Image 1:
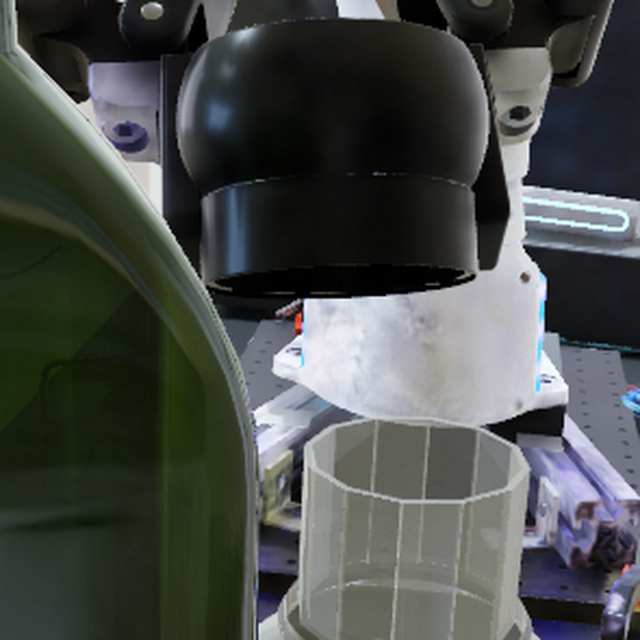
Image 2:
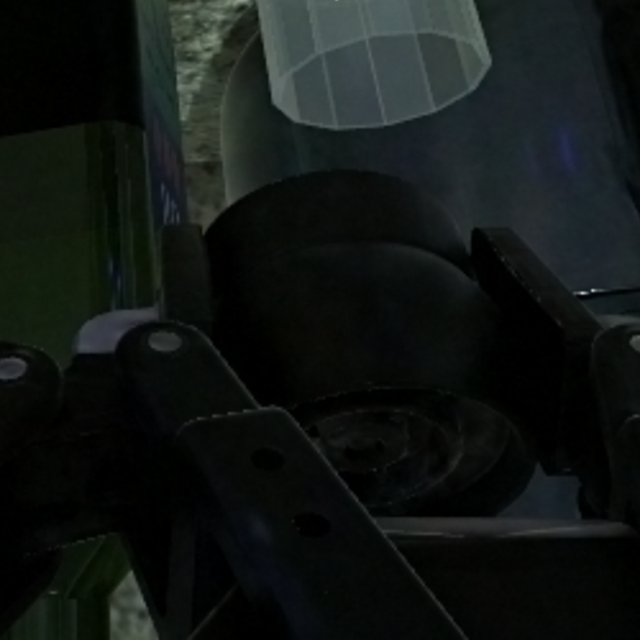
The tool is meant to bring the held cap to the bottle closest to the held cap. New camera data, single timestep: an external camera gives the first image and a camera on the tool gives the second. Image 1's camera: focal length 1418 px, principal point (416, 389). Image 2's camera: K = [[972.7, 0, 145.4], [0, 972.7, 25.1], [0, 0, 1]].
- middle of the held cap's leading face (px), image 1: (340, 283)
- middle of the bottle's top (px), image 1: (416, 456)
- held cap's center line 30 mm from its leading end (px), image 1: (333, 111)
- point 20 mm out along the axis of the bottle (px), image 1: (424, 353)
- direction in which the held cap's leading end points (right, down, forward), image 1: [0.05, 1.00, -0.04]
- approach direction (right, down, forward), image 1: [-0.07, 0.94, 0.34]
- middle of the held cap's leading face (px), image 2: (325, 264)
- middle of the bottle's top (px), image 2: (380, 83)
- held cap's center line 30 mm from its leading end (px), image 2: (358, 421)
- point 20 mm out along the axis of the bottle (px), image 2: (402, 181)
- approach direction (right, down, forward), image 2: [-0.08, -0.86, 0.51]
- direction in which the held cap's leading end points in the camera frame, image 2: [-0.01, -0.59, 0.81]
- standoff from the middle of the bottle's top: 33.2 mm
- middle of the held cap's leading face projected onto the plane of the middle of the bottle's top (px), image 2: (296, 96)
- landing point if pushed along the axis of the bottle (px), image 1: (331, 461)
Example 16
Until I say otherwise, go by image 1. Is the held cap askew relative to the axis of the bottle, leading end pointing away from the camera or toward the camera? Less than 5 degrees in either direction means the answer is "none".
toward
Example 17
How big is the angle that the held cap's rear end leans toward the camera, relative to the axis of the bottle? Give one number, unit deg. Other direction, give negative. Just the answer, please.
-22.7
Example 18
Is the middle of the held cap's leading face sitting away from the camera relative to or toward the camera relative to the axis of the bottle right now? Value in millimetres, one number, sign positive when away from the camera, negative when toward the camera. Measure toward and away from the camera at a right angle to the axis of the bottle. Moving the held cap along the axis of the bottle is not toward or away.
-4.9
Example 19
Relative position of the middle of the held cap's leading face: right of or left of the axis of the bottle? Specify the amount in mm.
left, 15.3 mm
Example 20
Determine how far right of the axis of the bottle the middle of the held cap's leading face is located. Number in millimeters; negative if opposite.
-15.3
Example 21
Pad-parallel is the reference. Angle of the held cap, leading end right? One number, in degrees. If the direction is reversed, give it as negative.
-1.2
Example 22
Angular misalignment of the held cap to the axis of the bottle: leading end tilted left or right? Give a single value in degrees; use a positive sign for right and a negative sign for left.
6.2
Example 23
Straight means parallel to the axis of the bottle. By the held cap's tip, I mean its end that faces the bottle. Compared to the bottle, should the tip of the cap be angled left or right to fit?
Left.
